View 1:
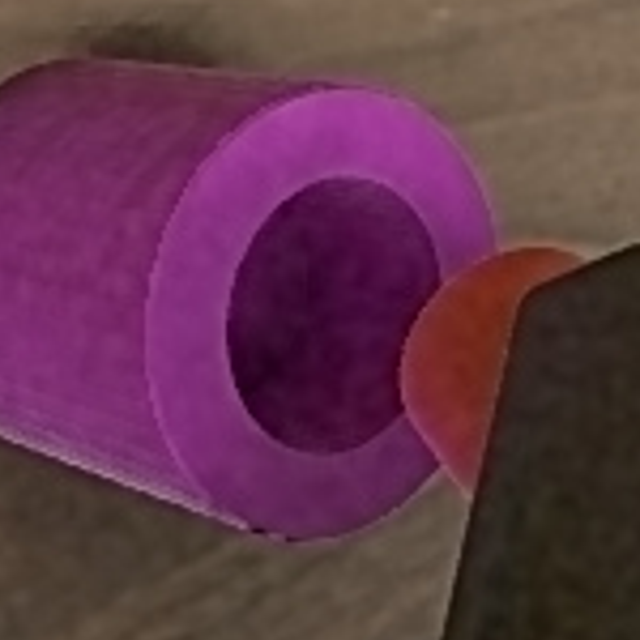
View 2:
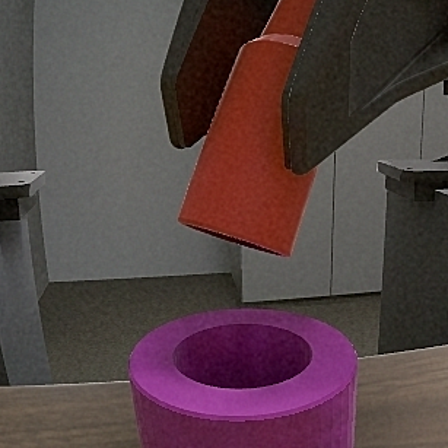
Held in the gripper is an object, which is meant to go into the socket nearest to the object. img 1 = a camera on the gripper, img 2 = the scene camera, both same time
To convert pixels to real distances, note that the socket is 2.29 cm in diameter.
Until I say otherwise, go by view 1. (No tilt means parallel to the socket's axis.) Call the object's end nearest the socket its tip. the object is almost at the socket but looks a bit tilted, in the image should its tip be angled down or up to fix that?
its tip should be angled down.
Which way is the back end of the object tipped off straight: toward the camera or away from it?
The back end is tipped toward the camera.
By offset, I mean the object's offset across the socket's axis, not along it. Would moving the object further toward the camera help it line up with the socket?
Yes
